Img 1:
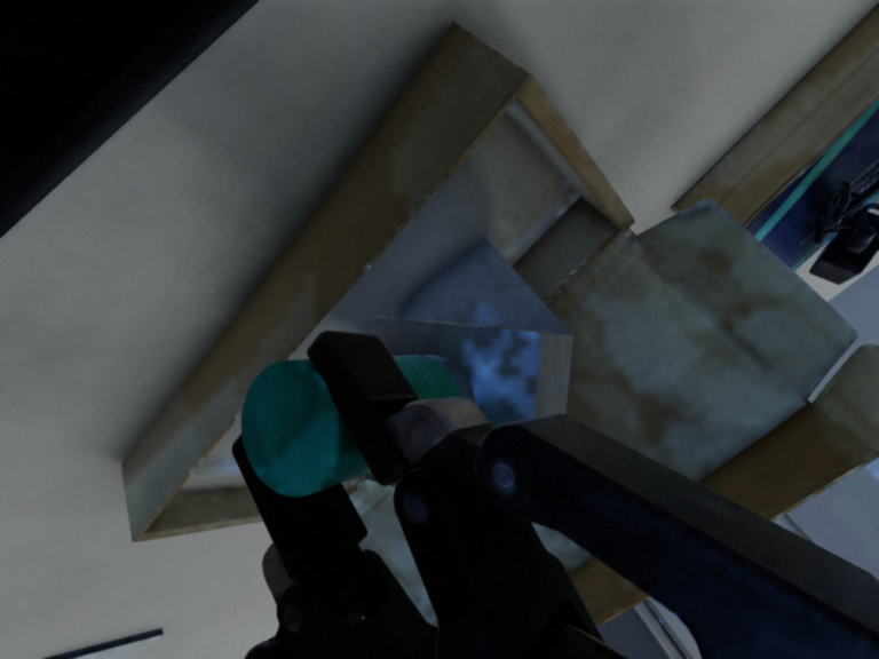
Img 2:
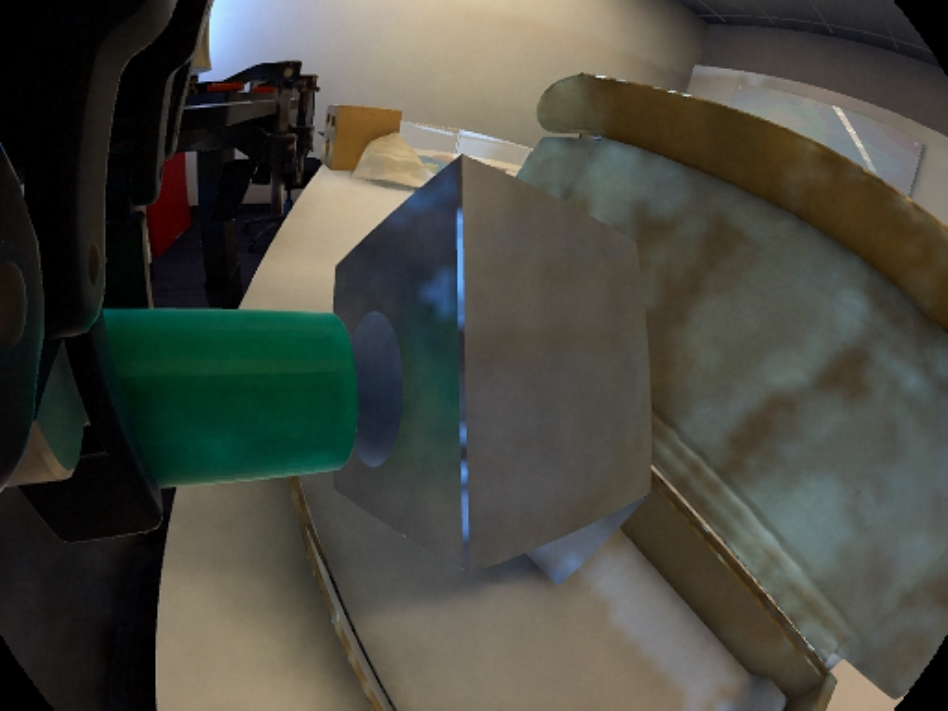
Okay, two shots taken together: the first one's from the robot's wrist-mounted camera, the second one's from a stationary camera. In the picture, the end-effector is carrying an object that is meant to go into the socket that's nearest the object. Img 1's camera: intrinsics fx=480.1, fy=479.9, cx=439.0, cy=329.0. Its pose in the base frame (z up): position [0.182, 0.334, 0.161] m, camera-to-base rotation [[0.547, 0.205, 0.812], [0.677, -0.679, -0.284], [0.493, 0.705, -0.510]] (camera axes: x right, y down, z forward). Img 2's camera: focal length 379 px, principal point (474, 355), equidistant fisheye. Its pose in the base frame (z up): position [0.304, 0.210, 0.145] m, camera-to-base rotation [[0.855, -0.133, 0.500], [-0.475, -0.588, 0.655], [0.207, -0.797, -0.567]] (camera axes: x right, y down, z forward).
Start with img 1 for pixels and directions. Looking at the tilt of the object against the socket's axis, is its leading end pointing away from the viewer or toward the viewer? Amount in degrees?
toward, 3°

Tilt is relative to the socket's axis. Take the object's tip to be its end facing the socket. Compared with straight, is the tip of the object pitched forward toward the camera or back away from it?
The tip is pitched forward toward the camera.
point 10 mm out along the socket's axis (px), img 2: (322, 388)
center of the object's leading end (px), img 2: (330, 392)

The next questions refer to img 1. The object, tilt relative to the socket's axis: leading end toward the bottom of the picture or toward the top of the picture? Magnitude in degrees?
0°
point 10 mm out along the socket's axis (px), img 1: (418, 403)
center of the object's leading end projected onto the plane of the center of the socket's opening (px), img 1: (430, 399)
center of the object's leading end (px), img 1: (419, 401)
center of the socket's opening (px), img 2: (367, 389)
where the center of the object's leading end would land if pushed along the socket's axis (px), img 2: (366, 392)
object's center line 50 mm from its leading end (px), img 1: (316, 423)
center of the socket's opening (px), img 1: (431, 400)
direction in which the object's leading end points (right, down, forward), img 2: [0.77, 0.00, 0.64]
